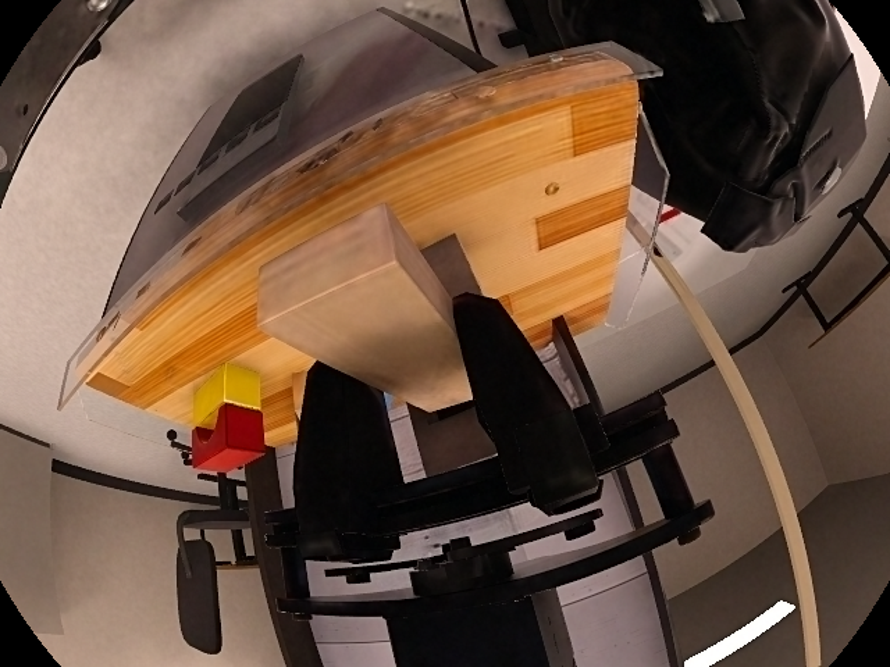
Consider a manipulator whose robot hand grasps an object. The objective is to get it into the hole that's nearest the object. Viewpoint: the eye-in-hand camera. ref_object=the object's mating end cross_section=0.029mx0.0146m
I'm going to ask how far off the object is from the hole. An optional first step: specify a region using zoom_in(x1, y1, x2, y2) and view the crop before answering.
zoom_in(200, 150, 590, 540)
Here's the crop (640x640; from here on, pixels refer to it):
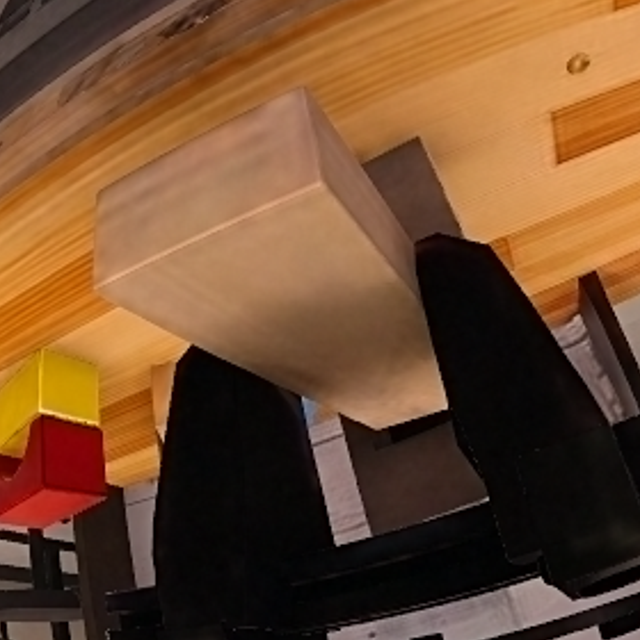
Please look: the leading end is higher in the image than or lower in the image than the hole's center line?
Higher
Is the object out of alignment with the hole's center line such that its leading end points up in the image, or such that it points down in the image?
Up
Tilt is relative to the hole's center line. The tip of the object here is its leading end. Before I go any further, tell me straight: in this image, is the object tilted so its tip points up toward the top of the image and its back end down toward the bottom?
Yes
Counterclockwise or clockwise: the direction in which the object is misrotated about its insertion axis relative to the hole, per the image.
clockwise
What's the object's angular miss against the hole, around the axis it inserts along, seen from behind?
5 degrees clockwise
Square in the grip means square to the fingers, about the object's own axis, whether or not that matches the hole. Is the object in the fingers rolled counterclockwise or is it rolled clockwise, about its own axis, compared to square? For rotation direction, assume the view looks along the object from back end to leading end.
Clockwise
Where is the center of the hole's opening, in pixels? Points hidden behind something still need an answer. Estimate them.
(422, 397)
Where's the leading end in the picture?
(426, 385)
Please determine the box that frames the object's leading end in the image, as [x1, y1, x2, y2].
[364, 338, 493, 430]
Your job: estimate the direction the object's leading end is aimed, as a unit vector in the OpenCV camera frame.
[0.30, 0.34, 0.89]
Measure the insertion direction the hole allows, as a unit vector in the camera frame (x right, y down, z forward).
[0.37, 0.39, 0.84]
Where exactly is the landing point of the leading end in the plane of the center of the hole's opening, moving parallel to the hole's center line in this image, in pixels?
(428, 387)
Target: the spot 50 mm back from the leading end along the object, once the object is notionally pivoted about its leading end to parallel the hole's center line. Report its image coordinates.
(323, 303)
